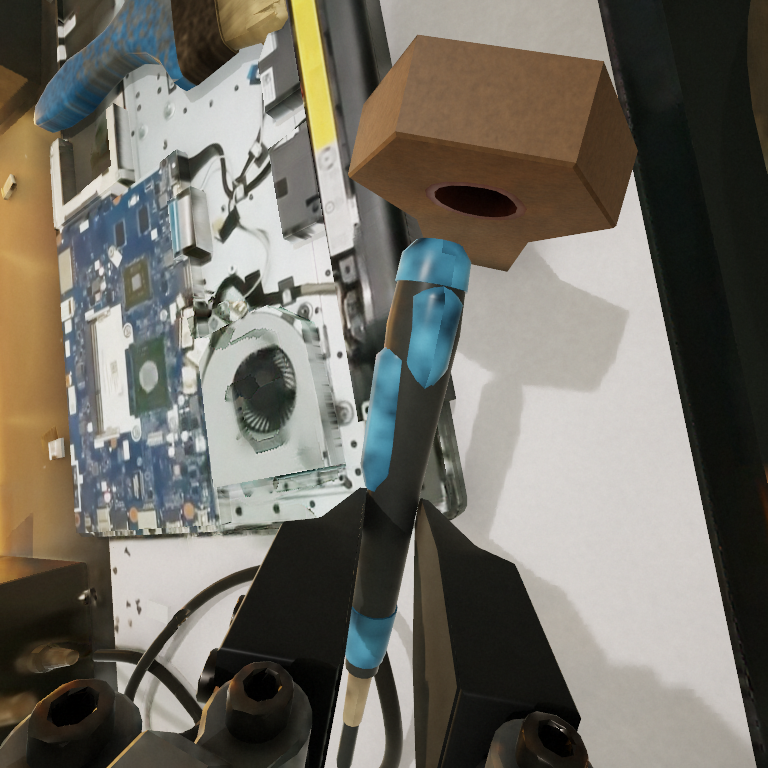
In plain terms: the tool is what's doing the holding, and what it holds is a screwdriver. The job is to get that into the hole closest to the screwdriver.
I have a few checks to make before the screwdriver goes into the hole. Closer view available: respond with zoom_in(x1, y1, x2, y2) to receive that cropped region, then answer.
zoom_in(260, 110, 650, 500)
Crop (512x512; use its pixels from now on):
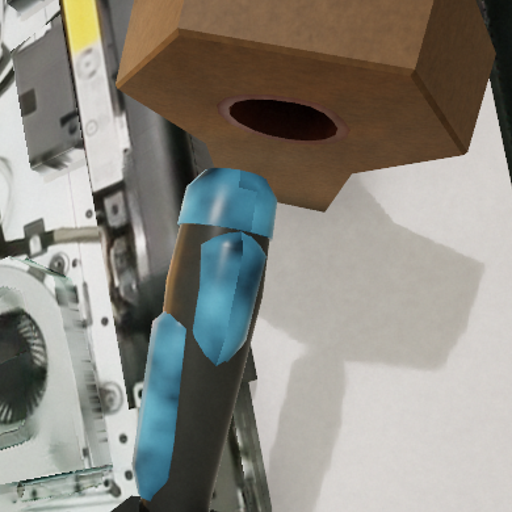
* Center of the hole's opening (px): (283, 120)
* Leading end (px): (235, 175)
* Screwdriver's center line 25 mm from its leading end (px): (207, 330)
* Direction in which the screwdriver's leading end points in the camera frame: [0.17, -0.98, -0.12]
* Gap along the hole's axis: 10 mm
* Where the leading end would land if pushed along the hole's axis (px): (250, 113)
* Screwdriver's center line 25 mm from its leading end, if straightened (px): (198, 328)

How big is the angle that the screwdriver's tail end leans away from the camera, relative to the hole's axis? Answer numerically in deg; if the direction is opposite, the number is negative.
1
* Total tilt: 4 degrees
